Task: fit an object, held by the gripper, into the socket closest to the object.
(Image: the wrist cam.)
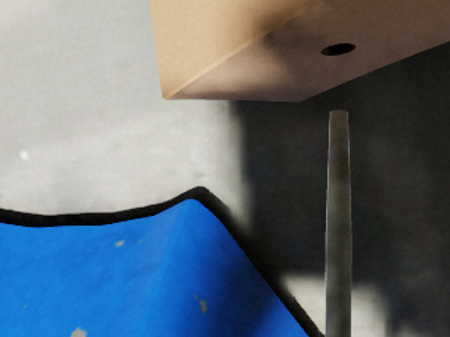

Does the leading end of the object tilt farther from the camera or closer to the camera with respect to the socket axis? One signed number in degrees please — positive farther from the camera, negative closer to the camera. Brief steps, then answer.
If it were straight, the object would be seen about 77° from end-on
It's seen about 73° from end-on
Its tail end leans 77 - 73 = 4° closer to the camera, so its leading end points farther from the camera
Answer: 4
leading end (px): [339, 112]
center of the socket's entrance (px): [338, 49]
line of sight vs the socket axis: 71°
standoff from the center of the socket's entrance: 11.2 mm
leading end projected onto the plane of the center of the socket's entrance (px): [327, 50]
